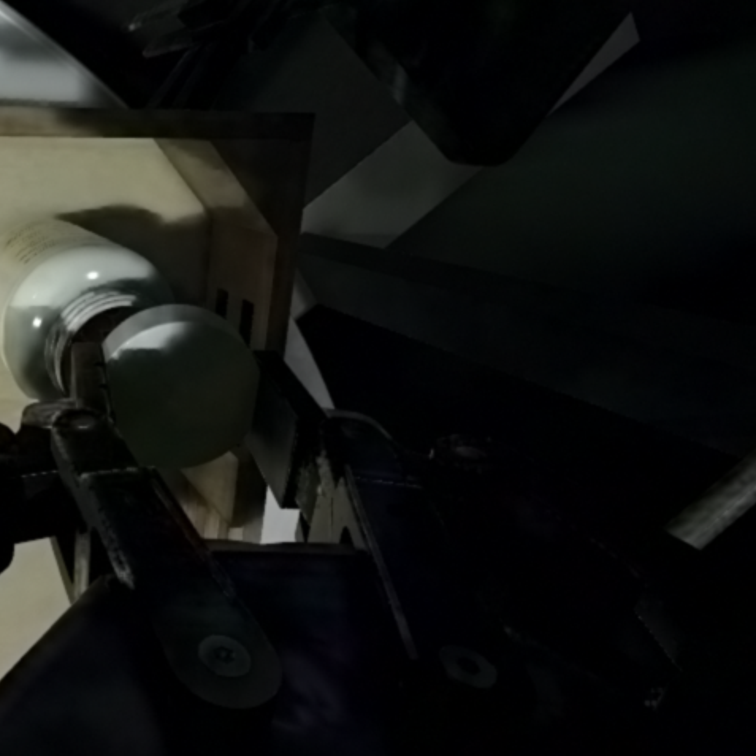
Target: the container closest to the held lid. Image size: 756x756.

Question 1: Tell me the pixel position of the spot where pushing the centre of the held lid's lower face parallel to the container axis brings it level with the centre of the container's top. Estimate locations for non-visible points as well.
(148, 359)
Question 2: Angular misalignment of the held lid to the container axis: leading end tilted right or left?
right
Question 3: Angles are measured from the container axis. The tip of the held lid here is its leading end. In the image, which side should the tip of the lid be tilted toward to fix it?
Left
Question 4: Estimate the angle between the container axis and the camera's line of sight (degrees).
28
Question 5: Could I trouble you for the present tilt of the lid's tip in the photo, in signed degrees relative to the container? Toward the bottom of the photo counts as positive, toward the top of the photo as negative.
-5°
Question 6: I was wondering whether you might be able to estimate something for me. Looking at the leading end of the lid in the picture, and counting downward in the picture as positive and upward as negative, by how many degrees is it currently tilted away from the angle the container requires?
-5°
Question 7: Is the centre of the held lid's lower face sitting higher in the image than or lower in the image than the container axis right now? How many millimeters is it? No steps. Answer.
0.2 mm higher
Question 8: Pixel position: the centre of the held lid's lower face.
(170, 378)
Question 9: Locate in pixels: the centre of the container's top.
(120, 361)
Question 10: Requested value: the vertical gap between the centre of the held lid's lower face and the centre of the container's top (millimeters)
15.0
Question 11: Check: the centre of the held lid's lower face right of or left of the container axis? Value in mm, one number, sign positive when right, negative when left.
8.0
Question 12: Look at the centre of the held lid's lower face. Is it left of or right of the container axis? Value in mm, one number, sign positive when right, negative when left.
8.0
